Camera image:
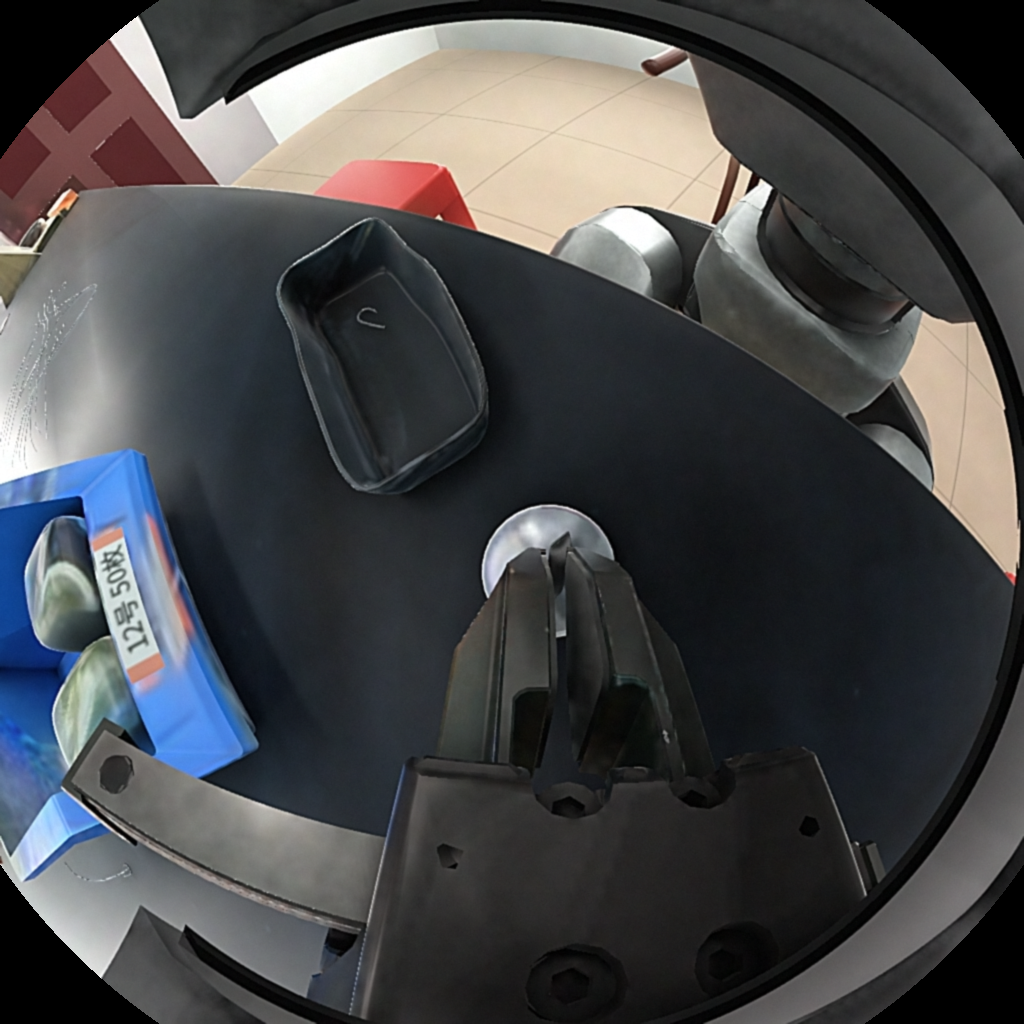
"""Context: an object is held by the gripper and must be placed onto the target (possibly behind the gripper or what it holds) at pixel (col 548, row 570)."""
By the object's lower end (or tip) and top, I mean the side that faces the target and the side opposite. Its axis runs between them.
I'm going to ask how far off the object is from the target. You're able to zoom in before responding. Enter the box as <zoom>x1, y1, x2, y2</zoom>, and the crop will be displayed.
<zoom>410, 480, 670, 740</zoom>
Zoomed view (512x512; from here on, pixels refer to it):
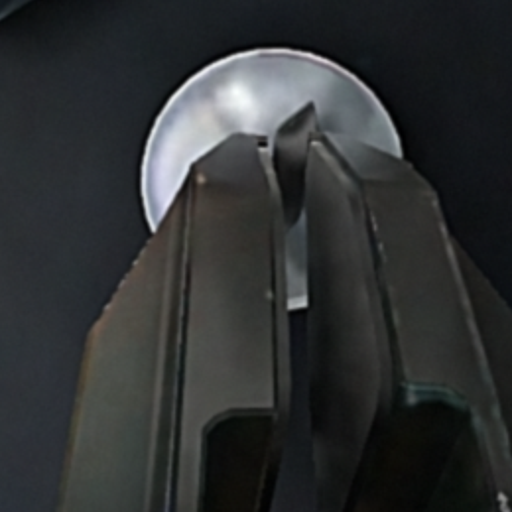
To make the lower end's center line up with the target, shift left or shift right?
Left
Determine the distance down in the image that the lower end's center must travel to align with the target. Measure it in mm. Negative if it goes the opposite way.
0.6
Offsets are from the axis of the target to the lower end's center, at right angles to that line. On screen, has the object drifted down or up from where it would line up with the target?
Up
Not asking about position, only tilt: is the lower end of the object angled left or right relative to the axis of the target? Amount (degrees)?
Hard to tell from this view: probably between 12° left and 17° right. I'd look again from closer, or from another side.
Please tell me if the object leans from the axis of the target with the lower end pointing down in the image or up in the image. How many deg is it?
Unclear from this view: probably between 37° up and 8° up. I'd look again from closer, or from another side.
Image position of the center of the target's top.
(272, 177)
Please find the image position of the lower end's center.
(290, 169)
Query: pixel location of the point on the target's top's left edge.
(143, 178)
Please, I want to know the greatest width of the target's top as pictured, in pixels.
259 px
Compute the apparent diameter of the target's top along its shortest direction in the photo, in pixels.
256 px
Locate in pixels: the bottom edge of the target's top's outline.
(273, 308)
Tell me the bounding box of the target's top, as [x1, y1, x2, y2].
[143, 50, 402, 307]
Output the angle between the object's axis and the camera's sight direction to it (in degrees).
16°
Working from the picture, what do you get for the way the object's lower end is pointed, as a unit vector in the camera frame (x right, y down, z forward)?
[0.02, -0.13, 0.99]
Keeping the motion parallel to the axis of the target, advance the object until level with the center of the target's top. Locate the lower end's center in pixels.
(291, 172)
